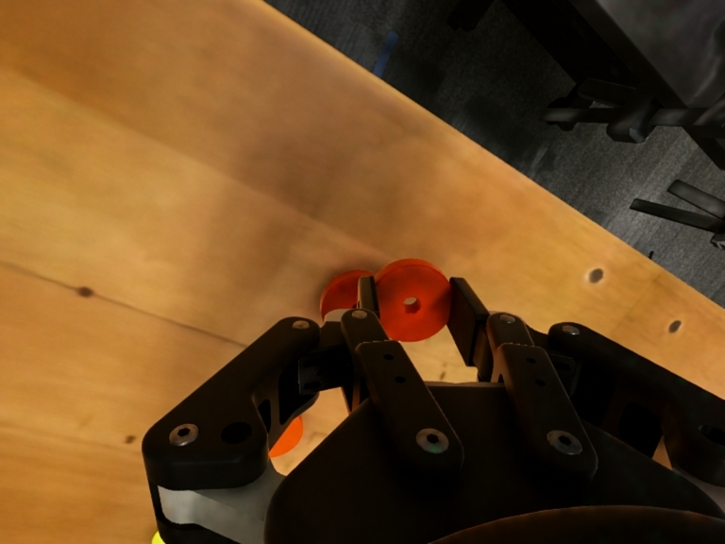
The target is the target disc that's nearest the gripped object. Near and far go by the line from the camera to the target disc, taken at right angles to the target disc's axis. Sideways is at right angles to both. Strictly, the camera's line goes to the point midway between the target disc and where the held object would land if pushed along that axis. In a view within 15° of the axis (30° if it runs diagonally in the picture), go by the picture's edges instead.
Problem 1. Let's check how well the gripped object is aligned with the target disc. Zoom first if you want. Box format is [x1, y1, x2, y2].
[250, 130, 520, 400]
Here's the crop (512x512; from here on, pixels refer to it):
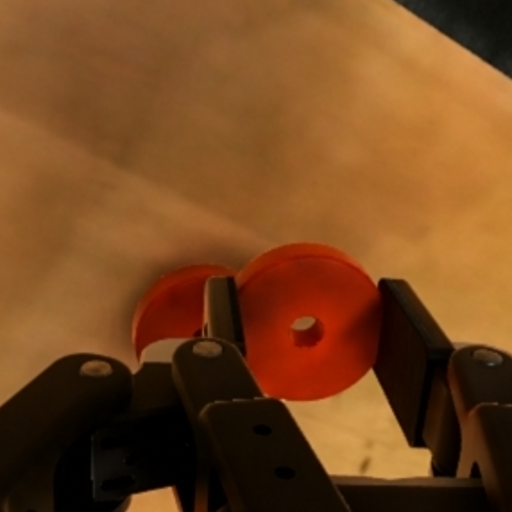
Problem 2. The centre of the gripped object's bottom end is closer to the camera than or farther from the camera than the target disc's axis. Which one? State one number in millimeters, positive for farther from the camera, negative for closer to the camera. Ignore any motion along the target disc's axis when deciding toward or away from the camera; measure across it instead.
-5.3
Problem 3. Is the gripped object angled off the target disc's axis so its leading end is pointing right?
Yes
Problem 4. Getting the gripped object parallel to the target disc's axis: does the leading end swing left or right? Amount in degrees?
Left, 7.3°
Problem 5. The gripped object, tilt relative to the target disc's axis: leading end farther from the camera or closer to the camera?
Farther
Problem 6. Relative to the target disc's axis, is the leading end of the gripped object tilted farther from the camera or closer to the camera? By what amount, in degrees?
Farther, 4.8°
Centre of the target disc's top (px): (205, 341)
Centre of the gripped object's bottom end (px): (300, 315)
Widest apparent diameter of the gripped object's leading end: 157 px
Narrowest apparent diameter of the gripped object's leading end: 140 px
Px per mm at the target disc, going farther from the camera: 3.3
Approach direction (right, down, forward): [-0.18, -0.38, 0.91]
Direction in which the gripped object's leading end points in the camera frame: [-0.03, -0.36, 0.93]
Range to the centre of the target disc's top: 19.5 cm
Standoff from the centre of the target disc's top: 18.7 mm
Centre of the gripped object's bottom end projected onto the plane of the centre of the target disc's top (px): (279, 283)
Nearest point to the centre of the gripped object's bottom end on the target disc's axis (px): (219, 377)
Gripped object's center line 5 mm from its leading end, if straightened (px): (306, 324)
